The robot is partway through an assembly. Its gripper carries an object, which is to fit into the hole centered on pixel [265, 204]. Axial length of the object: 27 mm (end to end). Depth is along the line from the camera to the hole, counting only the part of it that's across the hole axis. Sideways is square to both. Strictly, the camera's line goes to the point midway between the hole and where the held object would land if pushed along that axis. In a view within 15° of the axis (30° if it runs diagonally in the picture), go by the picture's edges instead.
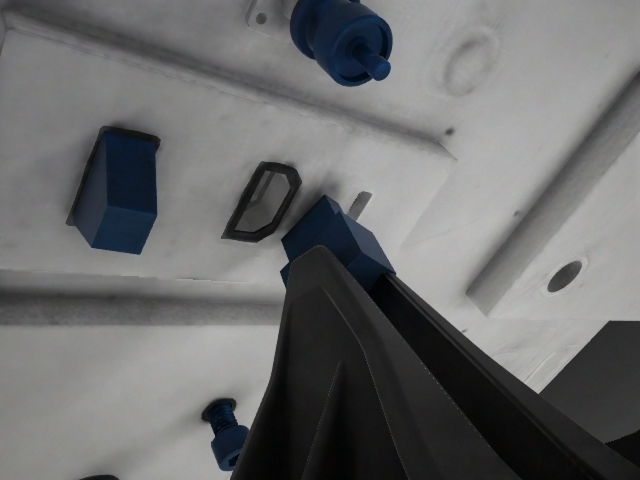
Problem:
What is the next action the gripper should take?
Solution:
Swing the object's back end 7 degrees right and 10 degrees away from the camera, pivoting on its leading end. Shift the object 7 mm left and 12 mm towards the camera. Then slide it straight in.
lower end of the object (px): (313, 224)
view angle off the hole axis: 45 degrees
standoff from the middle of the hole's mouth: 4 mm
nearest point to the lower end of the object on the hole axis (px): (272, 213)
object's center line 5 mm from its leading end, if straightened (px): (322, 236)
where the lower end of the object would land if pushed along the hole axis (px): (306, 214)
